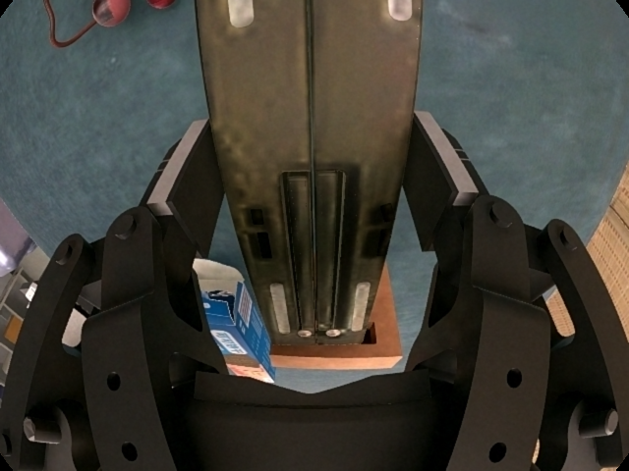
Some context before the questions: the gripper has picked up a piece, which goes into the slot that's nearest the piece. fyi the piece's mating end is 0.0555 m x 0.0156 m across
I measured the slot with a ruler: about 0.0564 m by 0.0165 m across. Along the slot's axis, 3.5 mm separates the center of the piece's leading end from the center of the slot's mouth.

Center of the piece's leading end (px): (316, 334)
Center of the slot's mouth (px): (333, 332)
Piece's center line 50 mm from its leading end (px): (315, 286)
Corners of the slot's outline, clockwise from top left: (289, 319), (374, 321), (376, 343), (288, 342)
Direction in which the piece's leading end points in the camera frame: [0.02, 0.75, 0.66]
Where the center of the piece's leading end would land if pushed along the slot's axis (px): (316, 336)
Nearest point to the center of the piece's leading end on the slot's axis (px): (333, 330)
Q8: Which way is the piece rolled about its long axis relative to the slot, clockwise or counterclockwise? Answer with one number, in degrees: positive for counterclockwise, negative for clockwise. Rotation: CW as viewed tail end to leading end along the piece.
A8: +1
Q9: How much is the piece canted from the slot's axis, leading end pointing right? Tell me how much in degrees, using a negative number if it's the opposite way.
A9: +6
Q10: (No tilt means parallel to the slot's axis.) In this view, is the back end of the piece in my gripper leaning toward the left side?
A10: Yes
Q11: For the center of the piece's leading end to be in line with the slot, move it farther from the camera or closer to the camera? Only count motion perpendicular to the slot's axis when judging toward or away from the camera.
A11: Farther
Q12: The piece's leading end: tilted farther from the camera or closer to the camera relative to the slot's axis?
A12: Closer
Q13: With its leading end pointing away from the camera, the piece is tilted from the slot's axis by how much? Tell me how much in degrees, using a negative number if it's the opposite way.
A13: -2
